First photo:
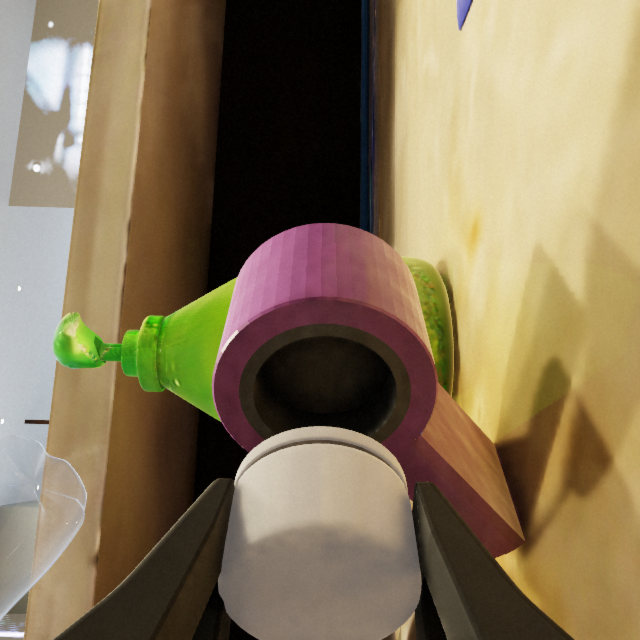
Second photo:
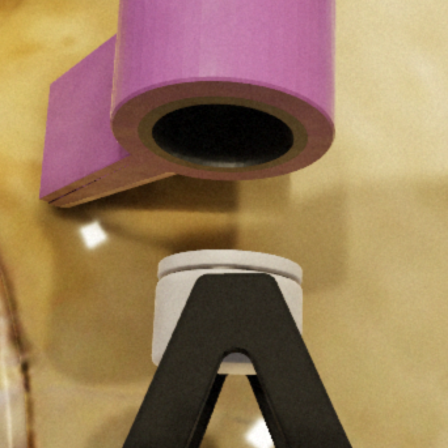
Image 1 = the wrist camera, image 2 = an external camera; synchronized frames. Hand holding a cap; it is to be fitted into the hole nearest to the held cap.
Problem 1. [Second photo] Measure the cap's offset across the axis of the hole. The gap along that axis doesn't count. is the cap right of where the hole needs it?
yes
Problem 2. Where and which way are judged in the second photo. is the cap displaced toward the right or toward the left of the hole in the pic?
toward the right
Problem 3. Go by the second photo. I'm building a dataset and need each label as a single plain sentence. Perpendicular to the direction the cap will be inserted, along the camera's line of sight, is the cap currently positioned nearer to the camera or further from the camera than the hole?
It is positioned nearer to the camera.
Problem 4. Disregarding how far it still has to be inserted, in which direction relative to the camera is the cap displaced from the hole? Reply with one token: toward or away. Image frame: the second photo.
toward
